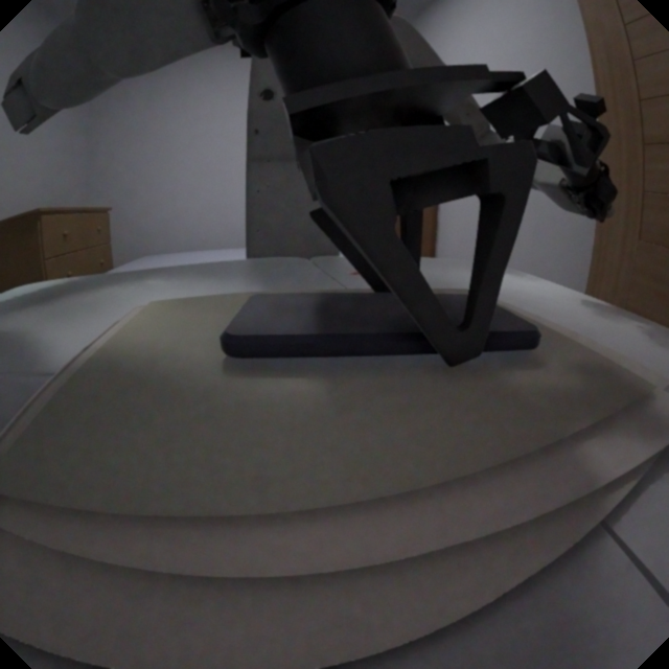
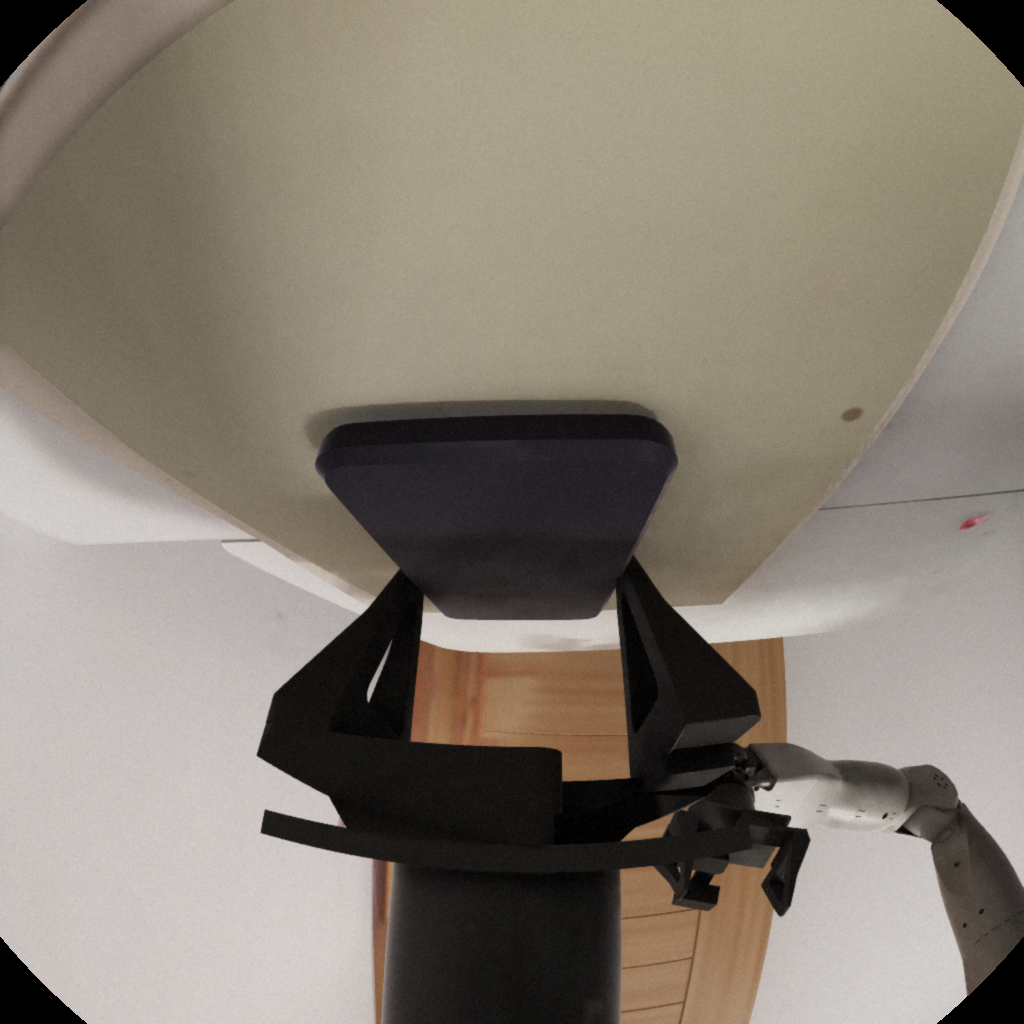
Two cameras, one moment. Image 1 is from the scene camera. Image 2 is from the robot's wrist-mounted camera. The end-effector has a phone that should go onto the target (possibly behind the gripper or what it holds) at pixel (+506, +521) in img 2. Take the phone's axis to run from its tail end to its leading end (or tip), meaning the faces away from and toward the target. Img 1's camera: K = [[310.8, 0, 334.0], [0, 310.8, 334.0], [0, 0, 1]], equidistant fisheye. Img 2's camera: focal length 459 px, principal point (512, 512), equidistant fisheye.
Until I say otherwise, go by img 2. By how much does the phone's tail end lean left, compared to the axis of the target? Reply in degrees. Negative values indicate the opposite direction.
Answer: -1

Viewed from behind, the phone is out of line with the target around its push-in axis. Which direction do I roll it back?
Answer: Counterclockwise

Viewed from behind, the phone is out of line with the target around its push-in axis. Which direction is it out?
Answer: Clockwise

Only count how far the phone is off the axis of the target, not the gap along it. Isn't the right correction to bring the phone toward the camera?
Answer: Yes

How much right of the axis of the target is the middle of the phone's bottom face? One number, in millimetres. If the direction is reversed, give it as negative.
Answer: 2

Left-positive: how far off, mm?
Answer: -2 mm

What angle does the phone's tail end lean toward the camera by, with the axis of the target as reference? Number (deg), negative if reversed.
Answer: 1

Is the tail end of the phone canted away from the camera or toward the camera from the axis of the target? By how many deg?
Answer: Toward, 1°

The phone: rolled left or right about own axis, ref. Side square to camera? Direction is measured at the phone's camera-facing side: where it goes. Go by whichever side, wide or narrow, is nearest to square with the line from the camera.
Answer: Left
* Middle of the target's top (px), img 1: (357, 334)
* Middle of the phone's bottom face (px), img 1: (384, 327)
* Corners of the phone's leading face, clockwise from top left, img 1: (250, 309), (476, 308), (545, 351), (217, 361)
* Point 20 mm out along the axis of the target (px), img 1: (359, 292)
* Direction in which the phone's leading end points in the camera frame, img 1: [-0.01, 0.94, 0.35]
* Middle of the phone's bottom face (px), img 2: (511, 547)
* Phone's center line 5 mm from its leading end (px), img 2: (511, 563)
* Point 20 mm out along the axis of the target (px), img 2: (503, 589)
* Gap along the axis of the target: 3 mm
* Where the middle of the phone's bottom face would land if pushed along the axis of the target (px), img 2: (512, 537)
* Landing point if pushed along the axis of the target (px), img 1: (383, 333)
